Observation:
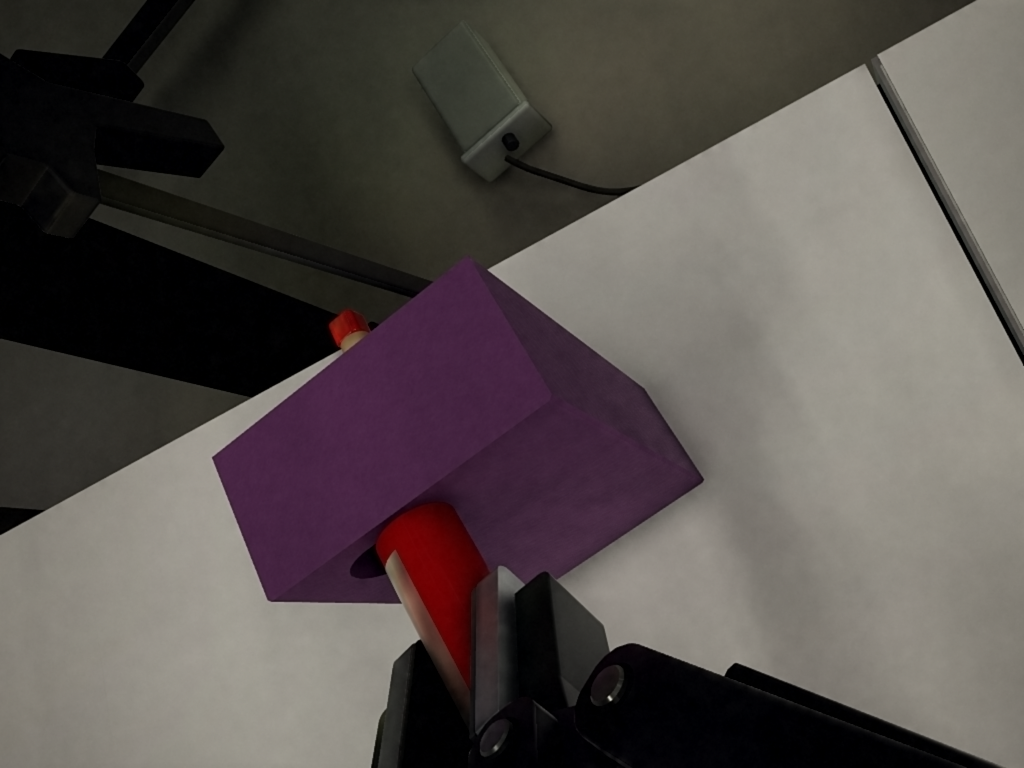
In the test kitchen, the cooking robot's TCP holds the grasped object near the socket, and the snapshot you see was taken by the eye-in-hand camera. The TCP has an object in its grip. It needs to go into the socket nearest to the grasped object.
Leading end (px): (415, 529)
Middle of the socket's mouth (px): (400, 550)
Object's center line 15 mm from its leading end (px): (451, 596)
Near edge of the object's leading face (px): (406, 510)
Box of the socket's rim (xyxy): [349, 521, 448, 578]
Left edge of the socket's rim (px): (350, 575)
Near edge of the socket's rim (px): (391, 534)
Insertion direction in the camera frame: [-0.46, -0.78, 0.42]
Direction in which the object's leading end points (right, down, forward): [-0.48, -0.70, 0.53]
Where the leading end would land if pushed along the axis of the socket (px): (412, 523)
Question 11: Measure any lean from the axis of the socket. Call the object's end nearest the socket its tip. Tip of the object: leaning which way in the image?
Left
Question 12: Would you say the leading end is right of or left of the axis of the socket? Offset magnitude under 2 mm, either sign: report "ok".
Right
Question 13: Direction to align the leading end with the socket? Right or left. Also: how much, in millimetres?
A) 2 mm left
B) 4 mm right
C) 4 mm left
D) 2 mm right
C
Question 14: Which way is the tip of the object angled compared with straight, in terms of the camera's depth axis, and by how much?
Away from the camera, 8.1°
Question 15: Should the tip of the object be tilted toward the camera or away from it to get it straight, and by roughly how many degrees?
Toward the camera, 8.1°
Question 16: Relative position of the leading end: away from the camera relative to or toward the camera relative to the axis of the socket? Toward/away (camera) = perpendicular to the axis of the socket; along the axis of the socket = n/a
Toward
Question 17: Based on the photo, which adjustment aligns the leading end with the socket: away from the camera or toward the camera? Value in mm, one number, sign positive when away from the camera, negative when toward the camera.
11
